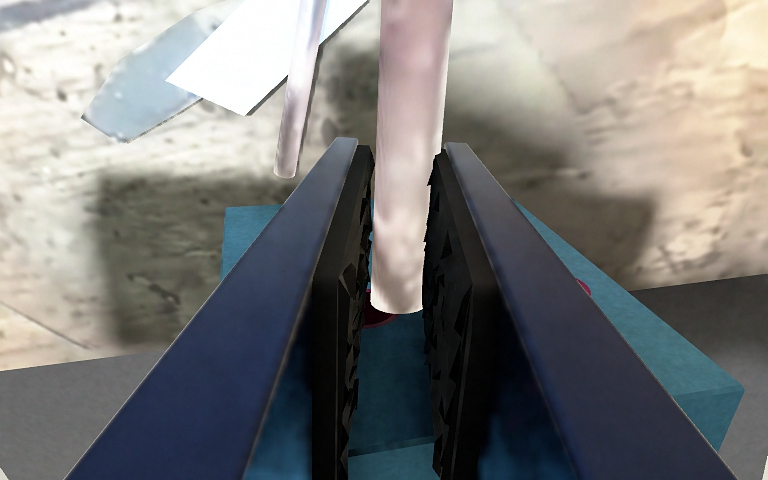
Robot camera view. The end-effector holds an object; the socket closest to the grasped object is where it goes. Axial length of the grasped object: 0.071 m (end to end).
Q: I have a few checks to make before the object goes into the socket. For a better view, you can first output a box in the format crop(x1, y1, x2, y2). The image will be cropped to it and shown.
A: crop(250, 70, 540, 360)
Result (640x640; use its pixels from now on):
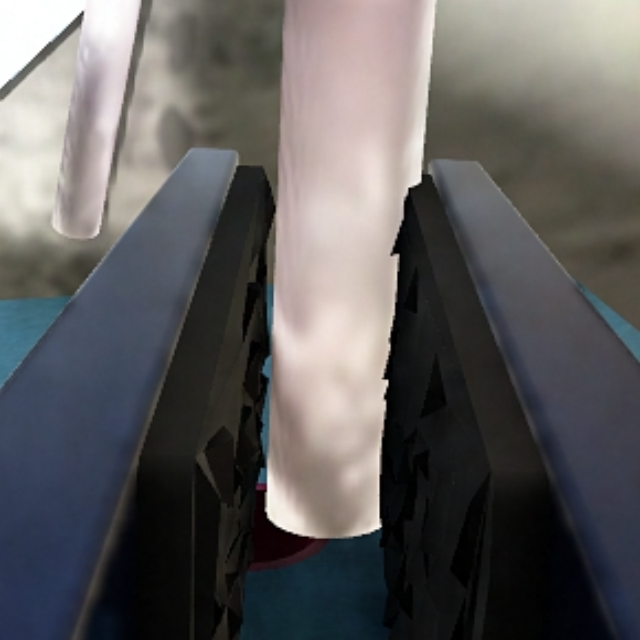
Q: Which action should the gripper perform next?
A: Swing the object's back end 4.3° toward the viewer, pivoting on its leading end. Move the object 6.4 mm to the left and 0.9 mm away from the viewer. Then guide it straight in.
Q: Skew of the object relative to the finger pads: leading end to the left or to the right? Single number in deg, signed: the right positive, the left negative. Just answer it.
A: -0.1
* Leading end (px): [329, 509]
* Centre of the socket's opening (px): [250, 525]
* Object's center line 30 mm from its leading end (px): [352, 135]
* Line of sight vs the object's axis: 61.8°
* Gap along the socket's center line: 2.4 mm
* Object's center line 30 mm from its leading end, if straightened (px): [349, 142]
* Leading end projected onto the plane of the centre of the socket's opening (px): [328, 534]
